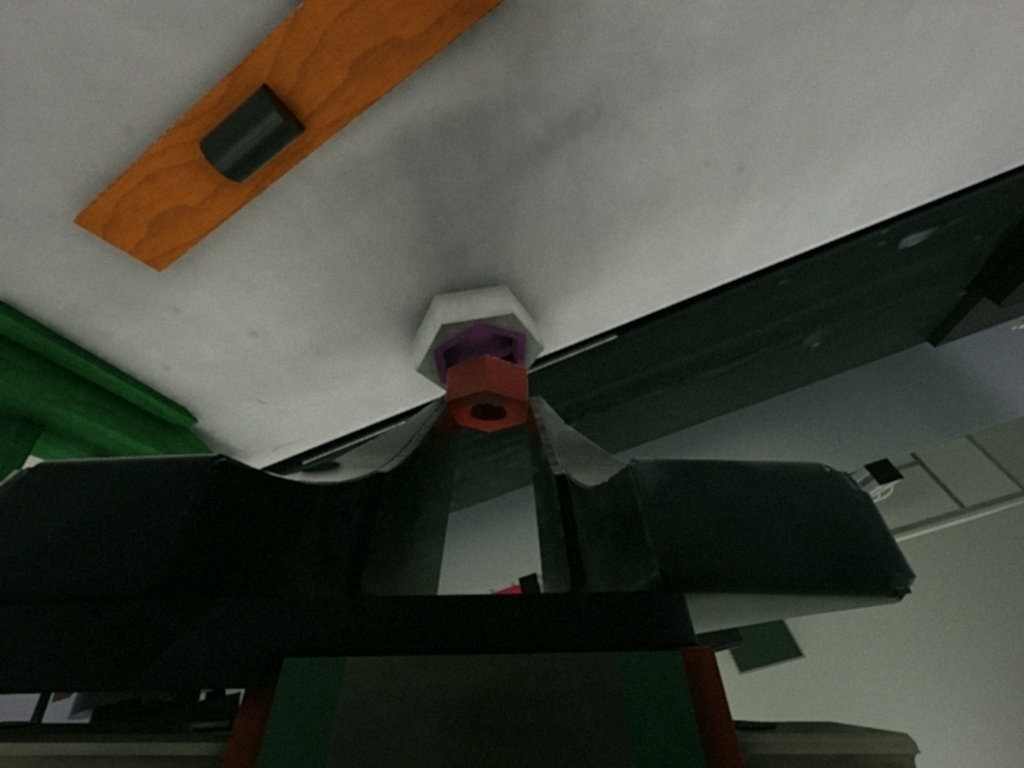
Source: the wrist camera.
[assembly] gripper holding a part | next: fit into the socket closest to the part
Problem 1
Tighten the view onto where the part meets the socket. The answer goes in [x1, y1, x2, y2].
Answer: [390, 310, 550, 470]
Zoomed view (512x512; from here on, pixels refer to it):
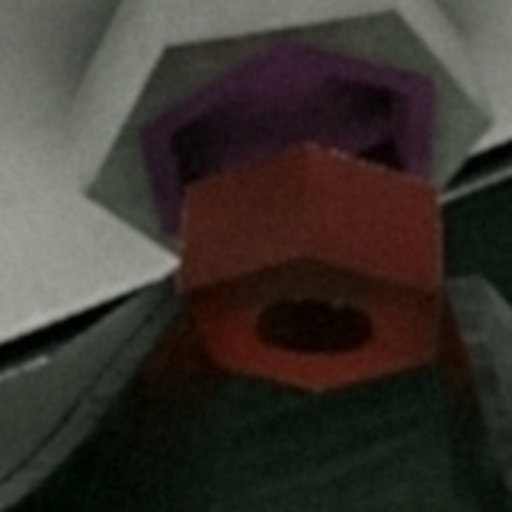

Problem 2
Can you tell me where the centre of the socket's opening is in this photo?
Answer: [293, 159]

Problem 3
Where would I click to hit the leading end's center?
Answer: [316, 223]

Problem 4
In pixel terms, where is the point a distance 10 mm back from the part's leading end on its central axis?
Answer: [313, 298]

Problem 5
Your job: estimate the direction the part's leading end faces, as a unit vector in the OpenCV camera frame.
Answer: [0.00, -0.85, 0.52]

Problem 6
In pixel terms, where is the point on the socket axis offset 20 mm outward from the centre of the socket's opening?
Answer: [326, 292]

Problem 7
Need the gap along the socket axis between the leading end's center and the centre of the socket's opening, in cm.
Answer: 1.06 cm

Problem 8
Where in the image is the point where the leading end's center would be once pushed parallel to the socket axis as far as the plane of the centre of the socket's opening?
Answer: [299, 155]

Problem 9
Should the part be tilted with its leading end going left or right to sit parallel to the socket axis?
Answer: left

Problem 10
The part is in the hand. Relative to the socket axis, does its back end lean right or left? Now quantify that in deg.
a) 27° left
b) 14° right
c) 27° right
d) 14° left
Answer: d

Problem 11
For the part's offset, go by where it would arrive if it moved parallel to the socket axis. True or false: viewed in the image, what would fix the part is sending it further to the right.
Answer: False

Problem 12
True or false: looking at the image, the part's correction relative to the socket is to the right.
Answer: False

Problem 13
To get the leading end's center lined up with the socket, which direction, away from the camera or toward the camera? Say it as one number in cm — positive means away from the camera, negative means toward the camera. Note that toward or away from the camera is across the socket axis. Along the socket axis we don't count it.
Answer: 0.05

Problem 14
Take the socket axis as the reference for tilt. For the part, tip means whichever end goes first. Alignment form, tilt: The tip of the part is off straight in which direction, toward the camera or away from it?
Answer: The tip is off straight by 4° toward the camera.
